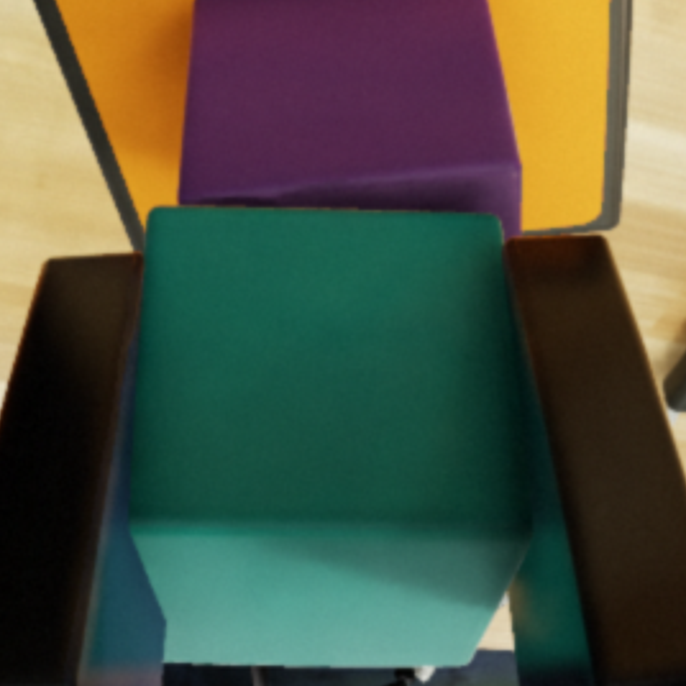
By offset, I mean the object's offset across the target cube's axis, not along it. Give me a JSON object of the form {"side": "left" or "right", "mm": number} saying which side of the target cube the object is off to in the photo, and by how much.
{"side": "left", "mm": 3.8}
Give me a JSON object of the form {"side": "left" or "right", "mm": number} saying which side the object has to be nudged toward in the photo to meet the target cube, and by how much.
{"side": "right", "mm": 3.8}
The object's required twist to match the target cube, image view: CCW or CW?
CCW
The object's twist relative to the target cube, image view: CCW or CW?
CW
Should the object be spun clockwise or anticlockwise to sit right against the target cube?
anticlockwise
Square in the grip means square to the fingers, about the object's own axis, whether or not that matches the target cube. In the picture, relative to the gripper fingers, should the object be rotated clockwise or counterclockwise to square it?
It should be rotated counterclockwise.
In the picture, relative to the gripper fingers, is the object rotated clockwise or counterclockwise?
It's rotated clockwise.
